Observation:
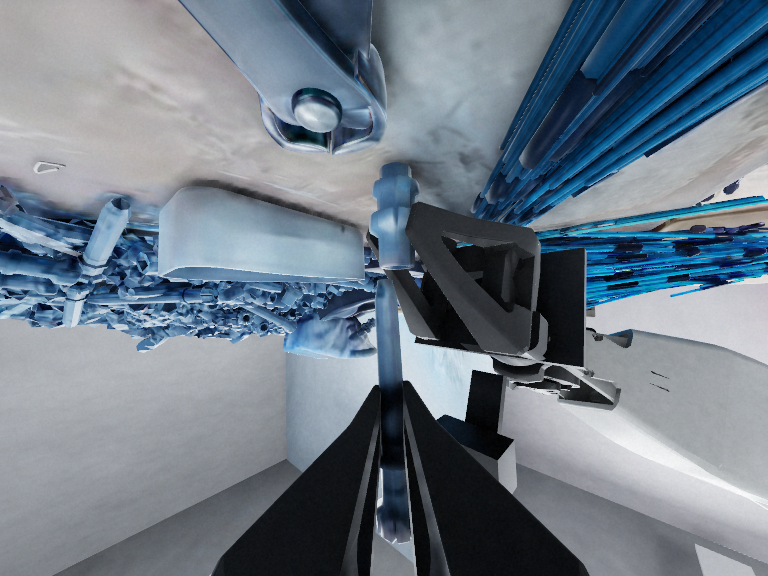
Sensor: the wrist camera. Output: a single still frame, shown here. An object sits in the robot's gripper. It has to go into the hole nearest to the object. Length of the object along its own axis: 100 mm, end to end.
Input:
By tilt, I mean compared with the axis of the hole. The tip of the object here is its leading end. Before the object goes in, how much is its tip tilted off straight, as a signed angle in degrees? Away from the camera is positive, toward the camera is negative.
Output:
+6°

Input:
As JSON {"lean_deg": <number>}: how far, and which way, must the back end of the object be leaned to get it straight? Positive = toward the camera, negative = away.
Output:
{"lean_deg": -6}

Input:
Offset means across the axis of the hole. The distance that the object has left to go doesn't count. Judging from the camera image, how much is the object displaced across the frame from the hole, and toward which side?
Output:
6 mm toward the left

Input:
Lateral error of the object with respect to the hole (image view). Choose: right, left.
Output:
Left

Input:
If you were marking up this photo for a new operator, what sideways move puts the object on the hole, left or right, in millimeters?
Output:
Right, 6 mm

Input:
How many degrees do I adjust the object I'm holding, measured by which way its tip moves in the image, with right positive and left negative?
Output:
2°
